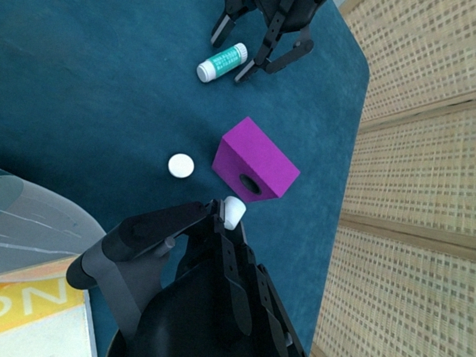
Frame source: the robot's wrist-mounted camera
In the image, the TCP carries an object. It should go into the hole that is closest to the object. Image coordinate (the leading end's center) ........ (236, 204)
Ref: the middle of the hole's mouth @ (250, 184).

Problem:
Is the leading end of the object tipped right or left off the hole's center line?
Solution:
Left

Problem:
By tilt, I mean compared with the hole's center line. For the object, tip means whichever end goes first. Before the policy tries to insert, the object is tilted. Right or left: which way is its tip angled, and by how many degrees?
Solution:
Left, 7.3 degrees

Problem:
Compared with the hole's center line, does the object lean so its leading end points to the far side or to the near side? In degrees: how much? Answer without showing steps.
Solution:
Far side, 15.1 deg

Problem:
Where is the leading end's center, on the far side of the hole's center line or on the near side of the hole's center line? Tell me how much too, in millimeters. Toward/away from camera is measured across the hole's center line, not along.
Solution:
Hard to tell from this view: somewhere between 2.0 mm to the far side and 15.0 mm to the far side. A closer look or another angle would help.

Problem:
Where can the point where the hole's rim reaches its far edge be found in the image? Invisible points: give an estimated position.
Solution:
(247, 187)

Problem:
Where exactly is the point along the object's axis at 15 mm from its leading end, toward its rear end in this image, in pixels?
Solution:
(228, 214)

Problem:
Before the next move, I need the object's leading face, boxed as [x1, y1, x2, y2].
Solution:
[226, 196, 245, 211]

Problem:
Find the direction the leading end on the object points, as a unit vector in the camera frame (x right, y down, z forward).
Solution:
[0.50, -0.64, 0.59]

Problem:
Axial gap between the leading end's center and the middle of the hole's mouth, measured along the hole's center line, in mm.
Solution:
23.7 mm

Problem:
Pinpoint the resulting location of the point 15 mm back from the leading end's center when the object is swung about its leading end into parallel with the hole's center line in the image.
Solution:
(226, 214)

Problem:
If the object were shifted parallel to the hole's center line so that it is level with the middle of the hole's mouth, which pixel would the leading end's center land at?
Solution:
(249, 189)
